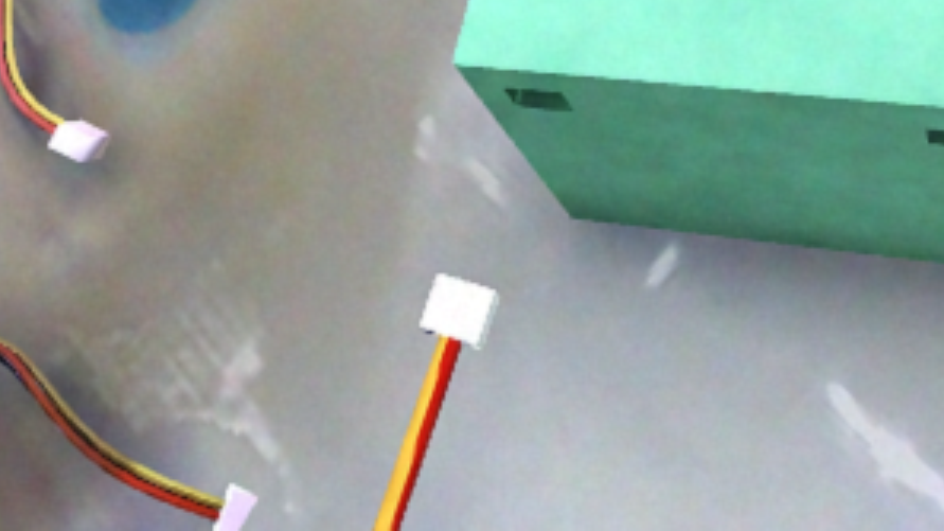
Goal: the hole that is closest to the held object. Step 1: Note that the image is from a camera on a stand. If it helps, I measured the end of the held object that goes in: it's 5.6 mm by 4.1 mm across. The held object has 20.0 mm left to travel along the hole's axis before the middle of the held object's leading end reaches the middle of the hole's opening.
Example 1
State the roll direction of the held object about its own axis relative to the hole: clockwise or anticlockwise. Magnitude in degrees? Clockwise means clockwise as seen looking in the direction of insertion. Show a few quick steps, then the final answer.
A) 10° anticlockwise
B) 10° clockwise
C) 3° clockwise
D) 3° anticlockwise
Across its leading end, its midline runs from (442, 275) to (498, 293)
Matched to the hole, that would run from (443, 277) to (497, 291)
So it's rolled about 10° clockwise
=> B

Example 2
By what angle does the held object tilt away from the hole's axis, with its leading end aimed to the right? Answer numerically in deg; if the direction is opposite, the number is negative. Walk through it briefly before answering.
Leading end at (470, 284)
10 mm back along its center line: (431, 391)
If it were straight, that would be at (443, 395)
The difference has a component of 12.5 px to the left
At about 11.18 px/mm, that's 12.5 / 11.18 = 1.1 mm
Its rear end leans asin(1.1 / 10) = 6° that way, so its leading end points to the right
=> 6

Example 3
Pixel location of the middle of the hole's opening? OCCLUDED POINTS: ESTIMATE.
(538, 100)

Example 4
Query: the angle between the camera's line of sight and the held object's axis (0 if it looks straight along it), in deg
77°

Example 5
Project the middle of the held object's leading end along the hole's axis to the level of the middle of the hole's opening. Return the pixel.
(518, 85)
